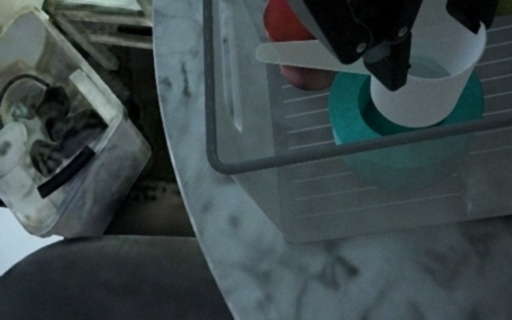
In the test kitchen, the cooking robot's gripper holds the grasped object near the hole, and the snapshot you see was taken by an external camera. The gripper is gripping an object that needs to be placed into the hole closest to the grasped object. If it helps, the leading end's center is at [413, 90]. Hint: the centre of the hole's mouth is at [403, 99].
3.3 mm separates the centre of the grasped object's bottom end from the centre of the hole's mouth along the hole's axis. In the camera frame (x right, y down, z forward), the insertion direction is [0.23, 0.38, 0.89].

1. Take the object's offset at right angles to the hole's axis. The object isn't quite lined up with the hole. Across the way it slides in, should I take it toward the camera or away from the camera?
toward

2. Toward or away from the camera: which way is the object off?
Away from the camera

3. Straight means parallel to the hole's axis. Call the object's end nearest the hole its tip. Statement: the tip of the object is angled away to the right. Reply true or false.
false

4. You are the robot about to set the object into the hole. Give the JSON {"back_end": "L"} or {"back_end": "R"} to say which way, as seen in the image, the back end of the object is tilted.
{"back_end": "R"}
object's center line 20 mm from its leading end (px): [419, 69]
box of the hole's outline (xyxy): [357, 61, 451, 140]
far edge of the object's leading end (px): [415, 54]
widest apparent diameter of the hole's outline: 93 px
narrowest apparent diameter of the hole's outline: 79 px
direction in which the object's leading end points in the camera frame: [0.14, 0.38, 0.92]
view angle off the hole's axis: 29°
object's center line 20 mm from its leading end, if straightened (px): [415, 69]
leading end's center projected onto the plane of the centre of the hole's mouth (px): [413, 93]
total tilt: 6°
